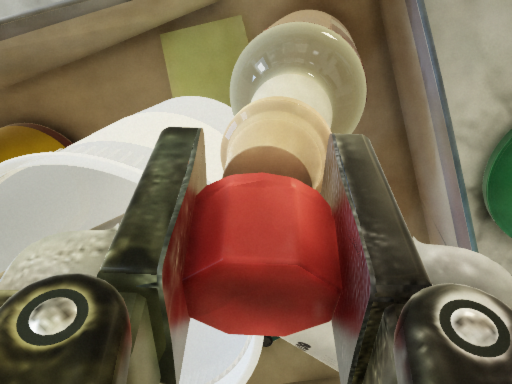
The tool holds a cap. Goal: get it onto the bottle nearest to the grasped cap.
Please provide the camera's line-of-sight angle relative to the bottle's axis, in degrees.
25 degrees

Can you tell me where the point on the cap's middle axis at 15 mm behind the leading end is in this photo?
(258, 304)

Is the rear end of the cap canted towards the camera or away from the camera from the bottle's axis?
away

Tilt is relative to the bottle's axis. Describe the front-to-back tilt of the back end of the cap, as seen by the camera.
Leaning away from the camera

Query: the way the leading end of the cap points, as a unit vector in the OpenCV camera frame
[0.03, -0.76, 0.65]

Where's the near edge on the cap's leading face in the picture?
(282, 174)

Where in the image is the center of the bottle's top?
(266, 189)

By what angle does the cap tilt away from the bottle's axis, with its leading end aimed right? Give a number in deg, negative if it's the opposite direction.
-12

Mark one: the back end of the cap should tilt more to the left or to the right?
left

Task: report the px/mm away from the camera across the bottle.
4.8

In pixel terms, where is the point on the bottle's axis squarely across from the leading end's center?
(256, 220)

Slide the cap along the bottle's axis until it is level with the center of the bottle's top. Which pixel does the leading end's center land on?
(269, 190)

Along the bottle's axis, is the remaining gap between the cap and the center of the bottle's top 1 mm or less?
no

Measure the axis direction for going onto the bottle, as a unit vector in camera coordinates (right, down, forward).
[0.15, -0.41, 0.90]

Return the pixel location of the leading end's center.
(260, 221)

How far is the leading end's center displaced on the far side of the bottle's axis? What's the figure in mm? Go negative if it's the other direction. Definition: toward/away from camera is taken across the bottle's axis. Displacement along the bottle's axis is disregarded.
0
